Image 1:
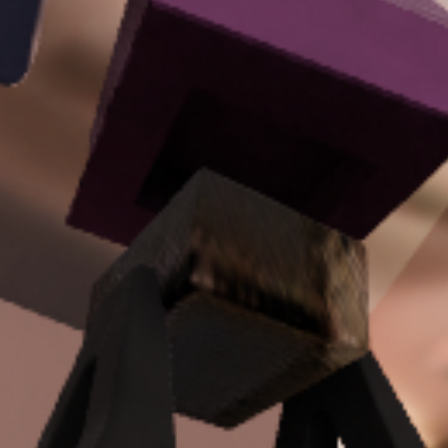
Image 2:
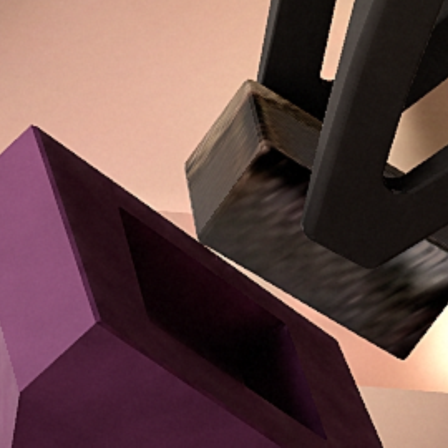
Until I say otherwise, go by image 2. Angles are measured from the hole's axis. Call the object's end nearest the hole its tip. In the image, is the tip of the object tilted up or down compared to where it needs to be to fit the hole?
down
